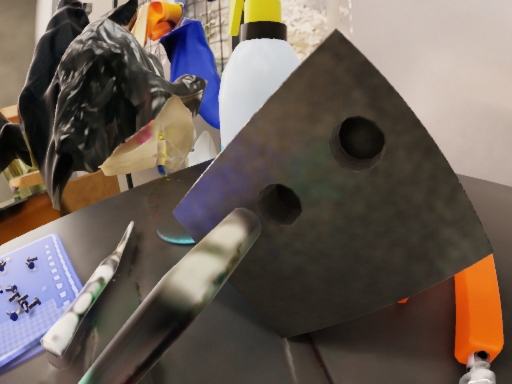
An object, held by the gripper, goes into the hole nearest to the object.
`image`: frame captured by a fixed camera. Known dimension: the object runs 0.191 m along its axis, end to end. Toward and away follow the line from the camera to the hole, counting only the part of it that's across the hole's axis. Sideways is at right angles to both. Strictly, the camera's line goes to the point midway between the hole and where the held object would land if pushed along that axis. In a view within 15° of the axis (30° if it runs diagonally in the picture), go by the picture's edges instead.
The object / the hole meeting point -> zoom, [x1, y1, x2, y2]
[180, 150, 380, 350]
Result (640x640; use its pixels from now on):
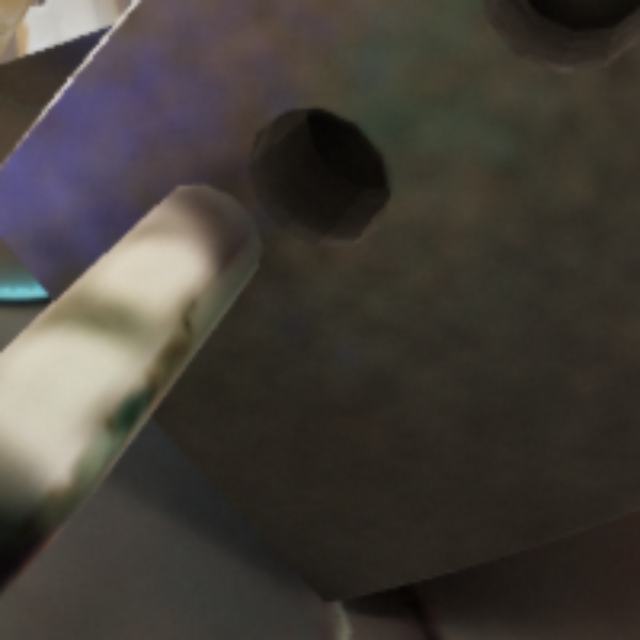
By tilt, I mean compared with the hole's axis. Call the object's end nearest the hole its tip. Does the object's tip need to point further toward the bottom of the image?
Yes
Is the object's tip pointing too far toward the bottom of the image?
No
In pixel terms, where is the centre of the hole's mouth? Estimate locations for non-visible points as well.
(317, 180)
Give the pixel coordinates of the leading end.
(210, 234)
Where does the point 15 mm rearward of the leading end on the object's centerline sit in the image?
(123, 329)
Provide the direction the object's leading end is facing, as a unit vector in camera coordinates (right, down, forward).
[0.44, -0.43, 0.79]
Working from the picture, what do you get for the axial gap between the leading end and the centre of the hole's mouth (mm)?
19.5
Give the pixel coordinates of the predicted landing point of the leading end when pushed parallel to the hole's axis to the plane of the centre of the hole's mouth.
(296, 157)
